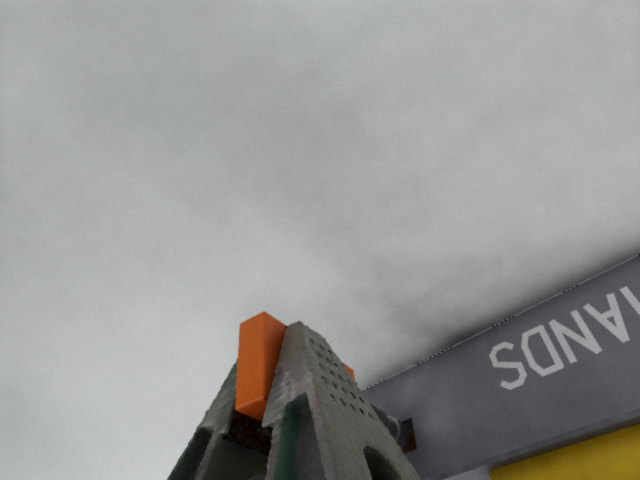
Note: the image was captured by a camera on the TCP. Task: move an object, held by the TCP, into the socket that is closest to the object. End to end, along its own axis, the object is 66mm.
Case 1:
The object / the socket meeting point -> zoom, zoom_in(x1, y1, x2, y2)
zoom_in(350, 370, 450, 470)
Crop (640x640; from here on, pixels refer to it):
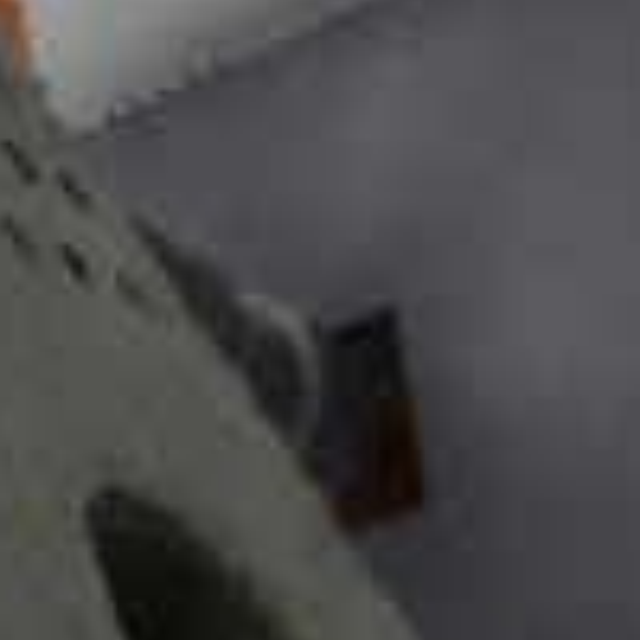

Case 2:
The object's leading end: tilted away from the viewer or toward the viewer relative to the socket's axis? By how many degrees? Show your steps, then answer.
If it were straight, the object would be seen about 42° from end-on
It's seen about 29° from end-on
Its tail end leans 42 - 29 = 13° toward the viewer, so its leading end points away from the viewer
=> 13 deg away

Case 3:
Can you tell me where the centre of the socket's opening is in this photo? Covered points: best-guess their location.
(331, 434)

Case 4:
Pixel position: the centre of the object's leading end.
(304, 421)

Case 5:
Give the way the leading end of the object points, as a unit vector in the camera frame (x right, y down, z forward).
[0.57, 0.54, 0.62]

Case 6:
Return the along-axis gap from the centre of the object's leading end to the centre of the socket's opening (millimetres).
2.5

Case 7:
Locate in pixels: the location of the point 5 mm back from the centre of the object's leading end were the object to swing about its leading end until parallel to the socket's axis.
(237, 383)

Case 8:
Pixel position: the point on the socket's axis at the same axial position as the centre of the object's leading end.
(298, 416)

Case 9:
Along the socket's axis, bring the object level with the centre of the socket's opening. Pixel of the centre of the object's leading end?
(336, 439)
